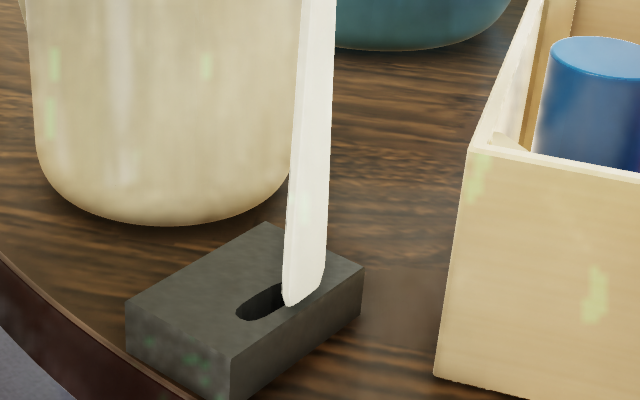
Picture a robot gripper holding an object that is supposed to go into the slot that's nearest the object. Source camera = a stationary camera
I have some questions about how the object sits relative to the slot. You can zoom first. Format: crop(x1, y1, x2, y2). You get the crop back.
crop(130, 40, 440, 350)
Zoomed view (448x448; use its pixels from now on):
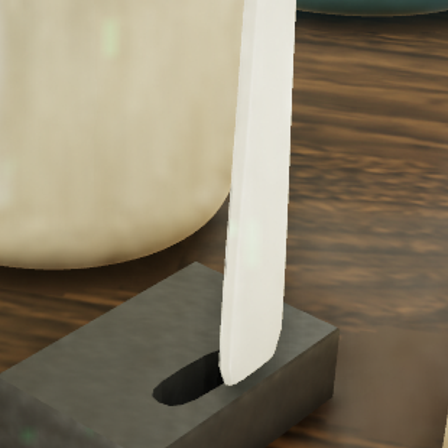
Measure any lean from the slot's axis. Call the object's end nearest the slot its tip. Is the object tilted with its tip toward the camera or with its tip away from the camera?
It's tilted 5° with its tip away from the camera.
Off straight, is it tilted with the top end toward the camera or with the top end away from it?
Top toward
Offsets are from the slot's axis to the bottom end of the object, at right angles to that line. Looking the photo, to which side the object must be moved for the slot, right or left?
Left
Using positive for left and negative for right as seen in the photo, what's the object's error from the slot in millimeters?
-8 mm
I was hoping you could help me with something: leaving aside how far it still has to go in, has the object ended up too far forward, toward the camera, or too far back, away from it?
back
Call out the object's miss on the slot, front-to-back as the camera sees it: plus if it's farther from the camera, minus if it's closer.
+1 mm
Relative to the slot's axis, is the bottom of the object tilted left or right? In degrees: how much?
Right, 1°
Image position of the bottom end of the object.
[249, 366]
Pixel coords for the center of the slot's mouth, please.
[201, 376]
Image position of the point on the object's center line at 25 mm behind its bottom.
[256, 242]
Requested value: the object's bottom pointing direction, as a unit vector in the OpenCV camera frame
[-0.05, 0.82, 0.57]
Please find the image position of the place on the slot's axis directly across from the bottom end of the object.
[201, 367]
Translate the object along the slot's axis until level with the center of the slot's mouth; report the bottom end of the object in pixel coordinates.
[248, 375]
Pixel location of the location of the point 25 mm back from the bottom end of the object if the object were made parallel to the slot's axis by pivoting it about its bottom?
[259, 234]
